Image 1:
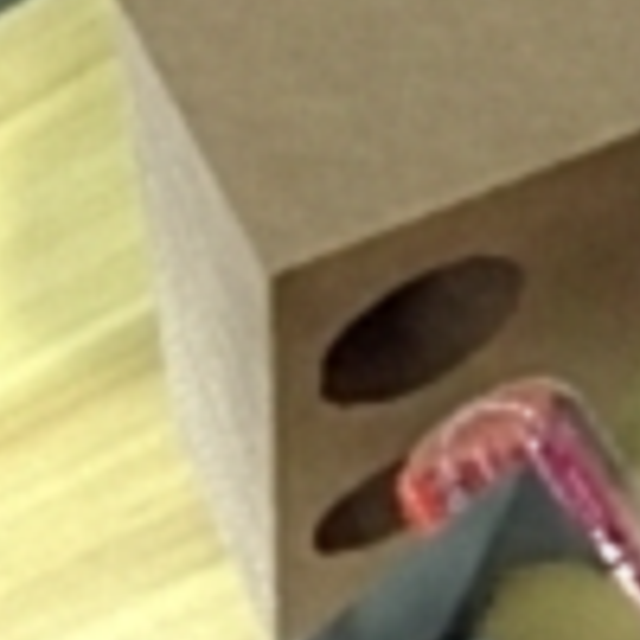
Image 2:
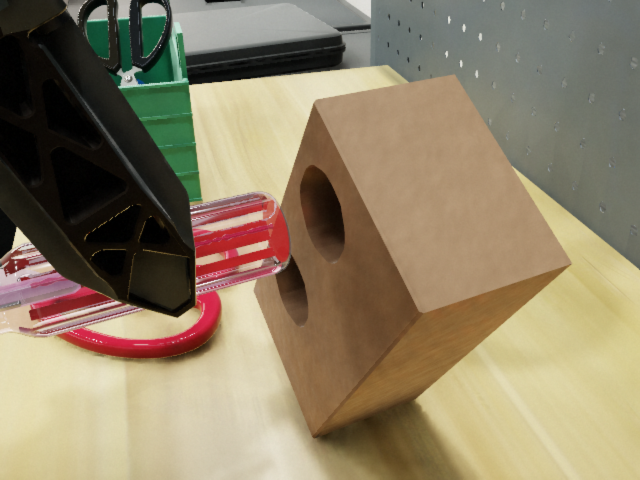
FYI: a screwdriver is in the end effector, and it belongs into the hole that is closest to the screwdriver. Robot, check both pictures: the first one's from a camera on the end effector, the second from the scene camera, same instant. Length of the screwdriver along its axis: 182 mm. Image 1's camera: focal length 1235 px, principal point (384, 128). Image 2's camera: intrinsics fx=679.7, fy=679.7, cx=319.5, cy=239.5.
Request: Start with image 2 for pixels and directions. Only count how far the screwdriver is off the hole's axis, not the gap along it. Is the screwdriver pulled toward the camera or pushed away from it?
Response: pushed

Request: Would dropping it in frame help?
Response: No

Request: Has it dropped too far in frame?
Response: Yes
